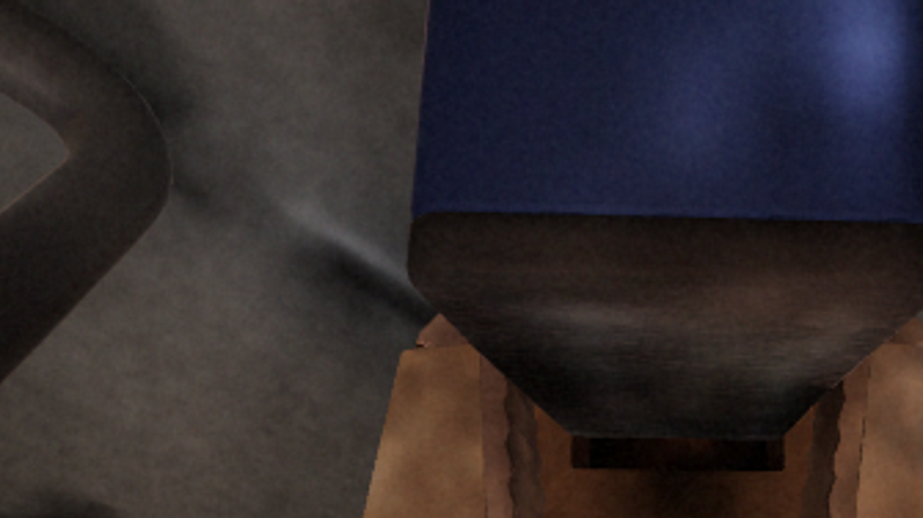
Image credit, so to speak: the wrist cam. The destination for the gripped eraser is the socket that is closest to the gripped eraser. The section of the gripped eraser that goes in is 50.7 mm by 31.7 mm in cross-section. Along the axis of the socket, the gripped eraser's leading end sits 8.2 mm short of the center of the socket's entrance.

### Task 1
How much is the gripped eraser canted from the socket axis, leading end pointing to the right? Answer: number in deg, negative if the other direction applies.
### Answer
0
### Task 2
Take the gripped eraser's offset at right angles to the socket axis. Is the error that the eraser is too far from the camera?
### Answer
Yes
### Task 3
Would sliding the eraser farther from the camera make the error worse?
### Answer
Yes
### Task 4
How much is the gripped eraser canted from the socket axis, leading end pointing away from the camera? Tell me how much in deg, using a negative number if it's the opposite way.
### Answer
7
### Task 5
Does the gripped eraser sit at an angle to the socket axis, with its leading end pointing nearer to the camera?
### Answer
no
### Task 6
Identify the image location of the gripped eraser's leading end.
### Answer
[676, 374]
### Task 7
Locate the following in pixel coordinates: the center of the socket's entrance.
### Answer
[678, 404]
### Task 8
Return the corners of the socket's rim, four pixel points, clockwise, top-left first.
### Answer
[576, 341], [781, 343], [784, 471], [570, 469]
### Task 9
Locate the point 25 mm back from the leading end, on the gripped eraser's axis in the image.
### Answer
[677, 350]
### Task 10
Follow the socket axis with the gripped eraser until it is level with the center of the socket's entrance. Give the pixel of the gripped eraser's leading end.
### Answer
[676, 384]
